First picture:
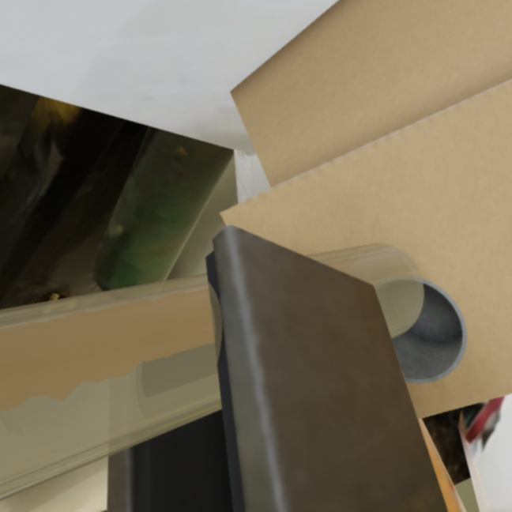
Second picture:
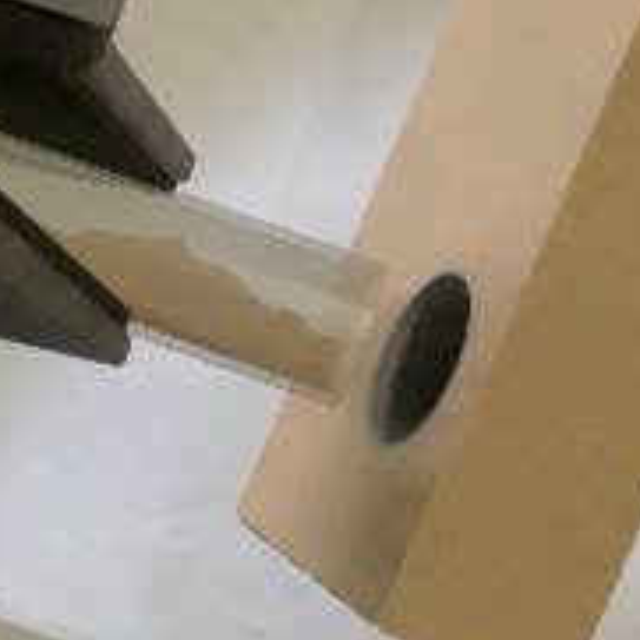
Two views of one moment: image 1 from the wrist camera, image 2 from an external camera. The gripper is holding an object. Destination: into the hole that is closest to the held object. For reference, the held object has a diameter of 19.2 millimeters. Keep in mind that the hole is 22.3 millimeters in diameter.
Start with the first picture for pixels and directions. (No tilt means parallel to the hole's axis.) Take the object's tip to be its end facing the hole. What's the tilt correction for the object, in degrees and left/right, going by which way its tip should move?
9° left

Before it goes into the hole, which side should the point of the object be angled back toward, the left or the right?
It should be angled back toward the left.

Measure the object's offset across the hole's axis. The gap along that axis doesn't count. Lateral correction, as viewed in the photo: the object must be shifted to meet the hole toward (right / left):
Right

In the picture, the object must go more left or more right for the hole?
More right

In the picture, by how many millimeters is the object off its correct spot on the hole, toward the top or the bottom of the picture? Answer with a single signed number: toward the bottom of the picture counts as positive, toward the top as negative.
-10 mm

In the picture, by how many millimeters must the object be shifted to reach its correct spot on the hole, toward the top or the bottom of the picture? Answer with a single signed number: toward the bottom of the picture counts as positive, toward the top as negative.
+10 mm

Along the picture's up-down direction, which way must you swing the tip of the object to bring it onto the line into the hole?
Upward

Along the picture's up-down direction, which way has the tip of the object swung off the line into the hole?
Downward
